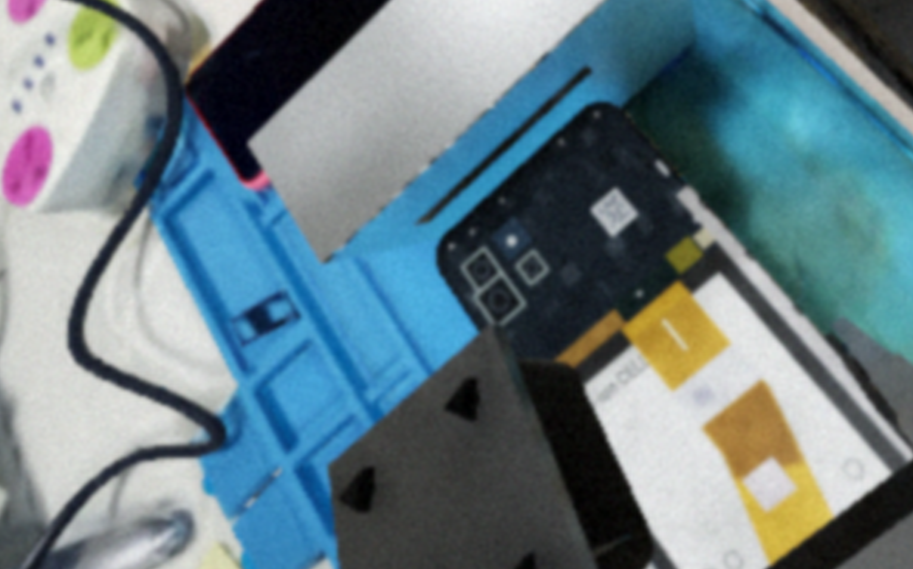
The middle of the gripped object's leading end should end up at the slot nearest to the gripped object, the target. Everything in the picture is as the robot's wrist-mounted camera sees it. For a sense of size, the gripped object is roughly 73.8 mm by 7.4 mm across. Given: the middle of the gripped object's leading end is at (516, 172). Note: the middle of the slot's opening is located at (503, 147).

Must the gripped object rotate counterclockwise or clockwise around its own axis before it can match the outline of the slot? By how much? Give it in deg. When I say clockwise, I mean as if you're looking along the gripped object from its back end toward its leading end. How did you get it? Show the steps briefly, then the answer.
Across its leading end, its midline runs from (439, 242) to (595, 100)
Matched to the slot, that would run from (440, 242) to (595, 99)
So it's rolled about 0°
=> 0 degrees
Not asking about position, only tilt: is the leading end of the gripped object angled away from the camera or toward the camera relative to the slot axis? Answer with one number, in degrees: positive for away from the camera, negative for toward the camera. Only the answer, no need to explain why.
0
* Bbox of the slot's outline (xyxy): [412, 64, 593, 225]
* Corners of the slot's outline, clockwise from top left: (412, 225), (586, 64), (593, 70), (428, 223)
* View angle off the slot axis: 71 degrees
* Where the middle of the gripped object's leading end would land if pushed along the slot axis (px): (496, 146)
